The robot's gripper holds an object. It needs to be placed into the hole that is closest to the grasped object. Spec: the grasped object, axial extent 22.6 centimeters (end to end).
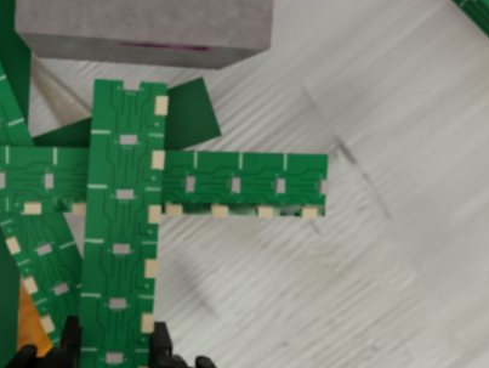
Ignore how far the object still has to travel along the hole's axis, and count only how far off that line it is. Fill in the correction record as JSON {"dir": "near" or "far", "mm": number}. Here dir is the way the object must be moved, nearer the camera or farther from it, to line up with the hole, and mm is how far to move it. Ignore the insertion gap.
{"dir": "near", "mm": 14.8}
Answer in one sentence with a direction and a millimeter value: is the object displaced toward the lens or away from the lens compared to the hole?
It is displaced 14.8 mm away from the lens.
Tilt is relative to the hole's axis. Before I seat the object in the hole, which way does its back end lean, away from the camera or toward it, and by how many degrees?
Toward the camera, by 3 degrees.
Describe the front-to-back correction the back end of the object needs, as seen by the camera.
Leaning away from the camera
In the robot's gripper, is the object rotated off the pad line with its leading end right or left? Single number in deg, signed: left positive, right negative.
0
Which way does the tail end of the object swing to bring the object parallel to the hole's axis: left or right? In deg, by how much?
0°
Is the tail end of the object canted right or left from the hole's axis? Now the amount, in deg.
0°
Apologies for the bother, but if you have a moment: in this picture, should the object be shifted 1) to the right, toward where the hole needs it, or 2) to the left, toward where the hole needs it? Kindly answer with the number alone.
1
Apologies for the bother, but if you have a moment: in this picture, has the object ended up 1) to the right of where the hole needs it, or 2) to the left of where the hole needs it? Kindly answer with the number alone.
2
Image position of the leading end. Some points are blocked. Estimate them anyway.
(131, 80)
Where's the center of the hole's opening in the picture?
(164, 46)
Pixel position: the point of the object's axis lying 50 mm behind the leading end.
(124, 200)
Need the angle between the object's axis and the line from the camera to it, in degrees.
80°
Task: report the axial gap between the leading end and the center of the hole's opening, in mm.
11.5 mm
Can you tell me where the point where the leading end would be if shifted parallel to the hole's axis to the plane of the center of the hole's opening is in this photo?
(132, 52)
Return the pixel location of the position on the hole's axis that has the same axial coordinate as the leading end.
(162, 77)
